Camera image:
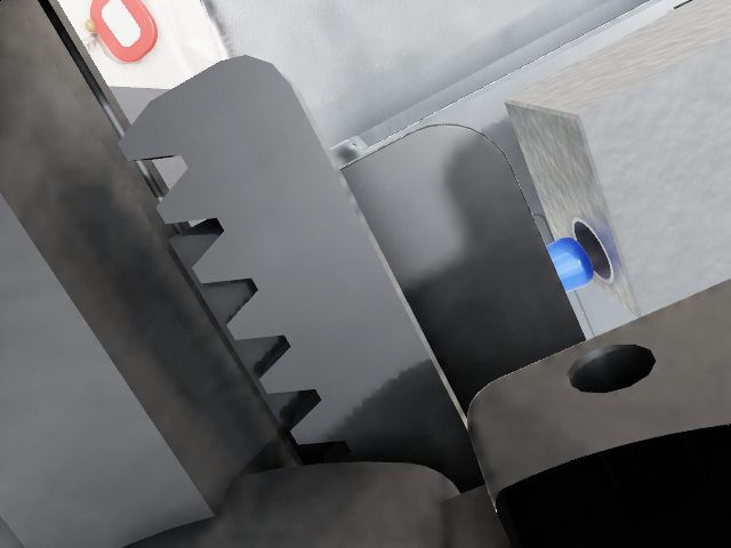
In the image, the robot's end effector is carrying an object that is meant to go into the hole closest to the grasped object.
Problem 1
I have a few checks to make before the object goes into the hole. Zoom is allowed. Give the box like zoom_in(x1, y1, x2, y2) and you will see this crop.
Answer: zoom_in(540, 210, 660, 330)
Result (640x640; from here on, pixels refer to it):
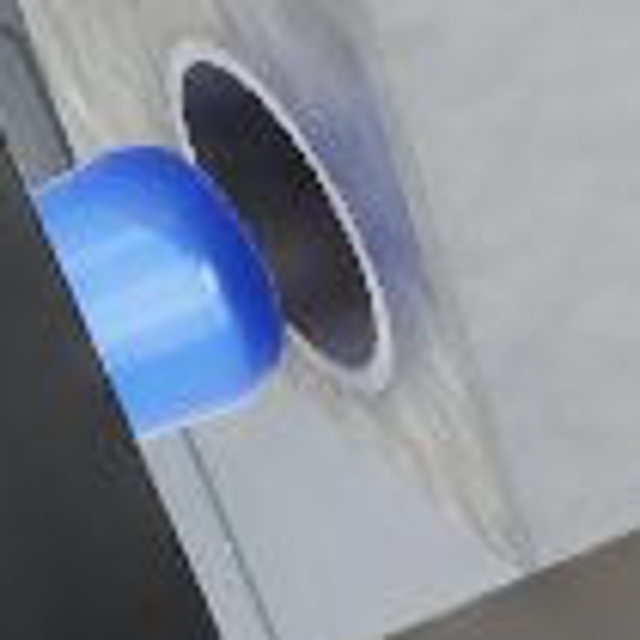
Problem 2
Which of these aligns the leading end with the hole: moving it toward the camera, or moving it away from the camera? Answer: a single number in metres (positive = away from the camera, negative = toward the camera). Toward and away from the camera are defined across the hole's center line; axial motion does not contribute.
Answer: -0.0032
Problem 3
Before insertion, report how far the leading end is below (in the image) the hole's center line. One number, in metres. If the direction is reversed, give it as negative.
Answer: 0.0005
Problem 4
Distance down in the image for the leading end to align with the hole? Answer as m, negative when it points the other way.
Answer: -0.0005
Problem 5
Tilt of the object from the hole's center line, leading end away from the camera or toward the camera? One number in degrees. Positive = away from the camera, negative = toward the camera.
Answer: -1
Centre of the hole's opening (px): [275, 215]
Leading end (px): [226, 252]
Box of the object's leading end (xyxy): [155, 131, 301, 373]
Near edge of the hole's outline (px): [326, 190]
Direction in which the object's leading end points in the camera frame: [0.89, -0.44, -0.13]
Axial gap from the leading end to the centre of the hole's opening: 0.0015 m
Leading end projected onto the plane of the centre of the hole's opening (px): [259, 235]
